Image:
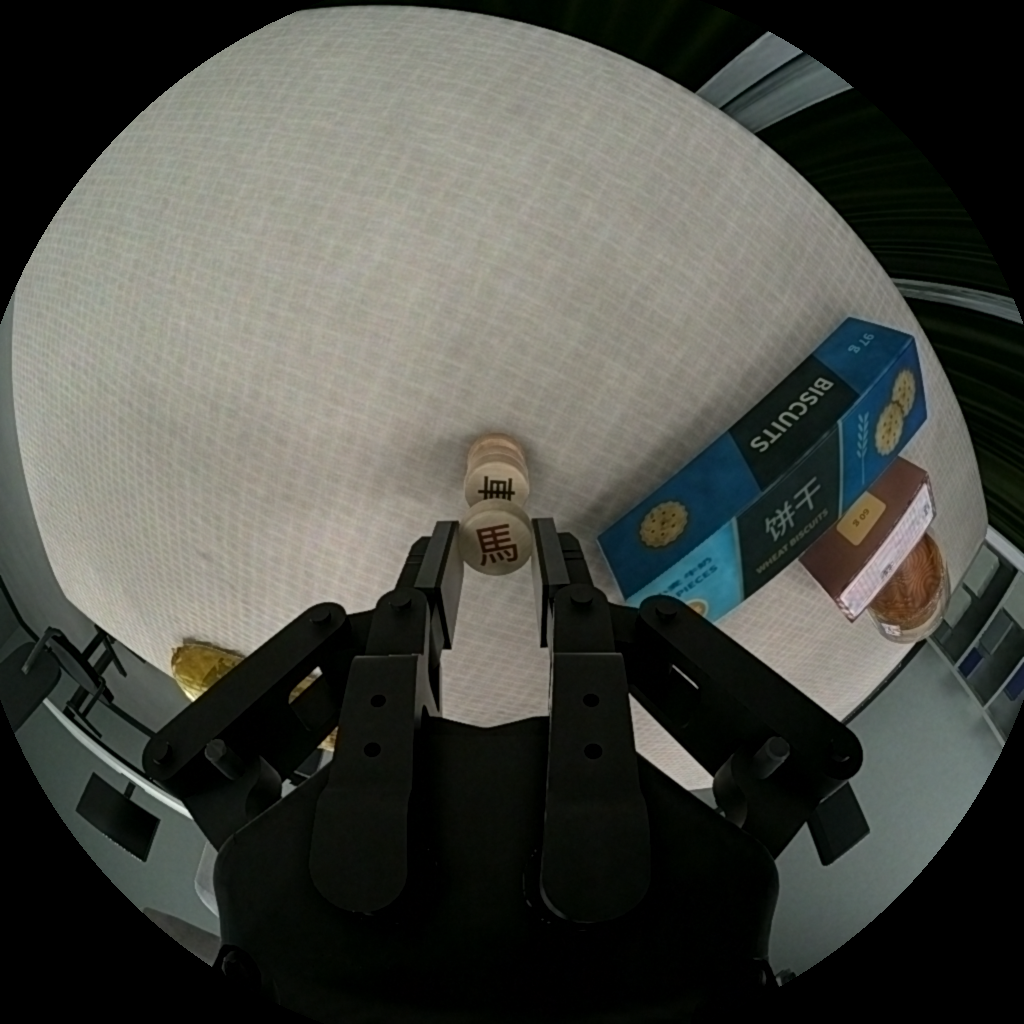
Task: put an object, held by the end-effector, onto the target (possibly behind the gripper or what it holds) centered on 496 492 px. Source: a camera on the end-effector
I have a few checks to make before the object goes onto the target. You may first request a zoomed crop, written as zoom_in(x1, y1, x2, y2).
zoom_in(420, 430, 590, 600)
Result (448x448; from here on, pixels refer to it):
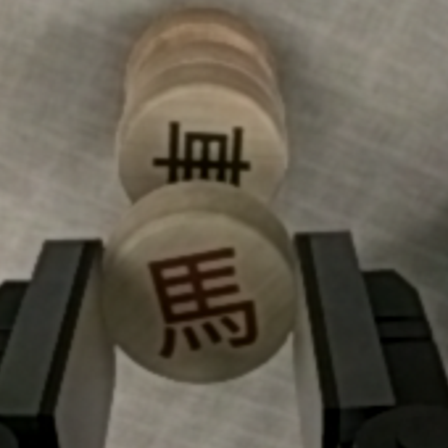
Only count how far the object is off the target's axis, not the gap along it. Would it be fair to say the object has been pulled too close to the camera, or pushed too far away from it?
pushed
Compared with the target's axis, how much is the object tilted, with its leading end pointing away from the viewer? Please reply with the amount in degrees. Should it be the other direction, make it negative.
2
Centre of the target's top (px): (201, 164)
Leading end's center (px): (200, 263)
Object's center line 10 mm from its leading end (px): (199, 303)
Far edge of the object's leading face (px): (198, 342)
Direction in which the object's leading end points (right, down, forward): [-0.02, -0.44, 0.90]
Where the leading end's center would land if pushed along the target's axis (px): (202, 200)
